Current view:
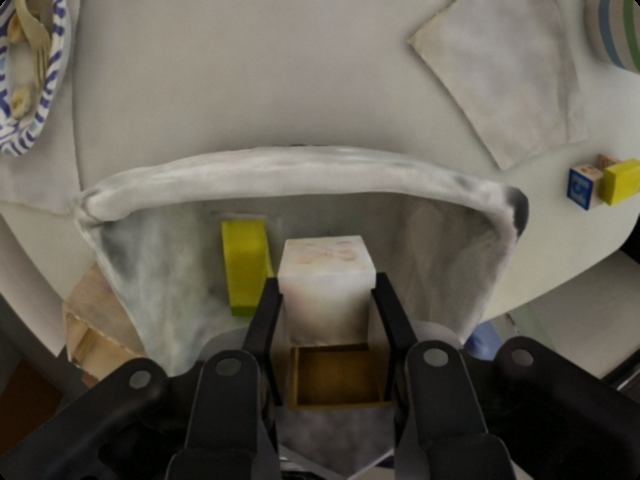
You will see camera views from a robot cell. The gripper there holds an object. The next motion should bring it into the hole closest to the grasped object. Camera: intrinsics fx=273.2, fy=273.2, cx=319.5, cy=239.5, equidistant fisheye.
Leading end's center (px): (328, 320)
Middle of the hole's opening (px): (339, 364)
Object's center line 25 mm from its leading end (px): (325, 261)
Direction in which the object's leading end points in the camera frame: [0.05, 0.93, 0.37]
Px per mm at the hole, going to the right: 2.6

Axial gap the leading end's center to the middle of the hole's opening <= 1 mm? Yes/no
No
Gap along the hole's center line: 11.9 mm
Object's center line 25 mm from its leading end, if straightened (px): (330, 269)
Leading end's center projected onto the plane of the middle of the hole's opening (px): (327, 339)

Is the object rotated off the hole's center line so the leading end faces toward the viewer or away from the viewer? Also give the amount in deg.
Toward, 11°

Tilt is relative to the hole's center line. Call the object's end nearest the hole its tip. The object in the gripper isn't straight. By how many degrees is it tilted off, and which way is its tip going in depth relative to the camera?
11°, tip toward the camera

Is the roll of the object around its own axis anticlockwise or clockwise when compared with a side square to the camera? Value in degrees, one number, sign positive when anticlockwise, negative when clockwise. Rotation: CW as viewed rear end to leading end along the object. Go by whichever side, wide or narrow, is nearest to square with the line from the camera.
+1

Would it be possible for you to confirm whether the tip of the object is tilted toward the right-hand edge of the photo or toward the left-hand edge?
It is tilted toward the right-hand edge.

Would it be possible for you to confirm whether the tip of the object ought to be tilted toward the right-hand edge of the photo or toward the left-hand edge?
It ought to be tilted toward the left-hand edge.

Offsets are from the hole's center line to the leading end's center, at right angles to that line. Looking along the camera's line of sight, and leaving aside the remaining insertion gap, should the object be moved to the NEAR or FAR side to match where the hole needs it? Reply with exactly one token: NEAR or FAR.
NEAR
